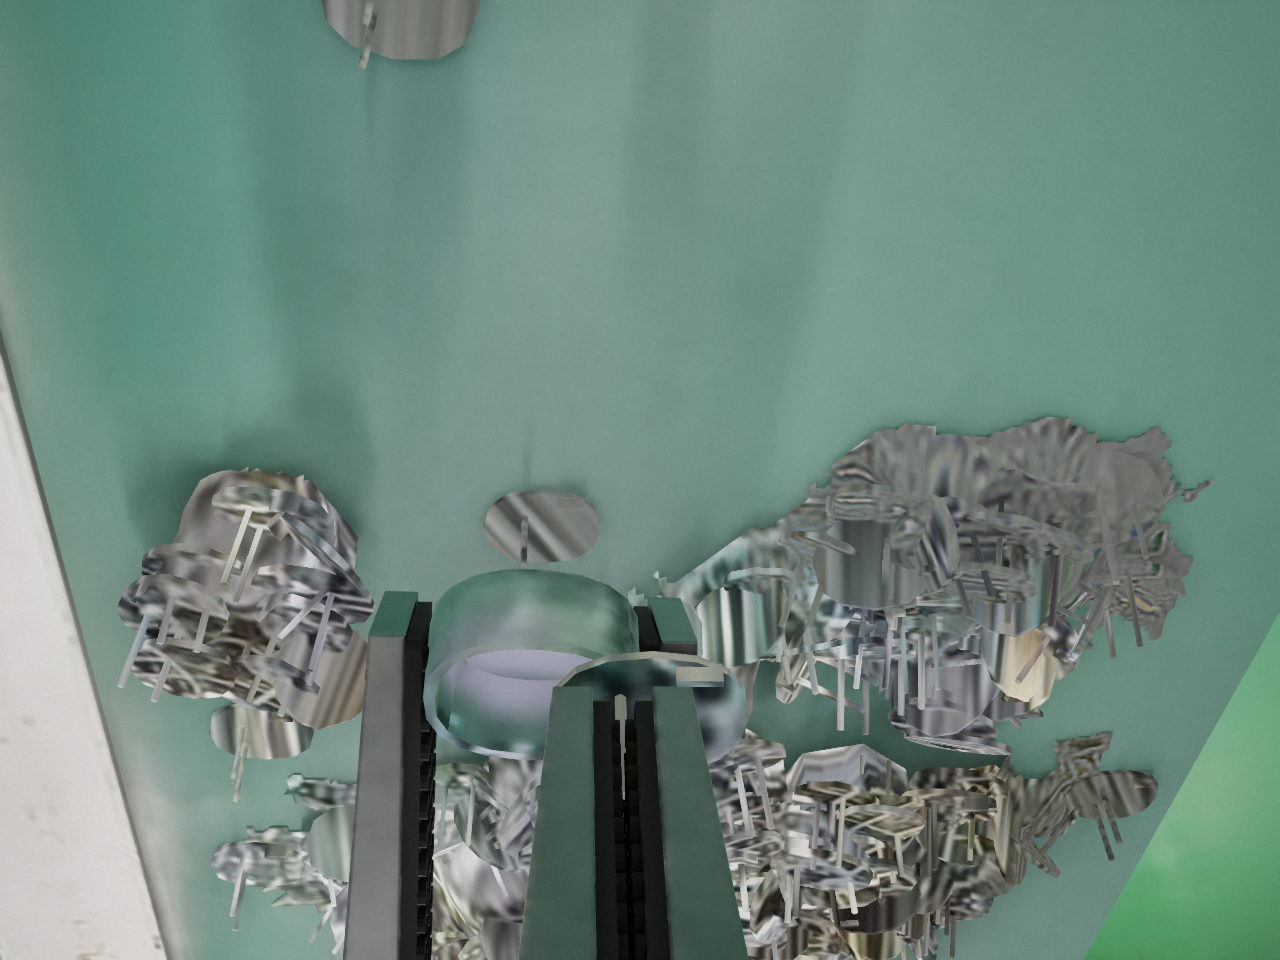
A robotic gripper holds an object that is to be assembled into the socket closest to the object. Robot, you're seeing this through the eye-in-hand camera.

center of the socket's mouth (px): [532, 703]
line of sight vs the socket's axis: 51°
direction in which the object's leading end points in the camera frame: [-0.03, -0.61, 0.79]
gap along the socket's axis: 3.5 mm
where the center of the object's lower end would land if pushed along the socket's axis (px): [647, 687]
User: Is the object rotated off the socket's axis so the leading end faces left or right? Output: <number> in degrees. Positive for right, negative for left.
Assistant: 1
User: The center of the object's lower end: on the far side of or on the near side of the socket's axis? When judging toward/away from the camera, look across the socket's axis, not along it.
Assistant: near side
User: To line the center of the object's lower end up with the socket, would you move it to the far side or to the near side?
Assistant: far side
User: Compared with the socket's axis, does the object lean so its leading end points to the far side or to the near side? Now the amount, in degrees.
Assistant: far side, 5°
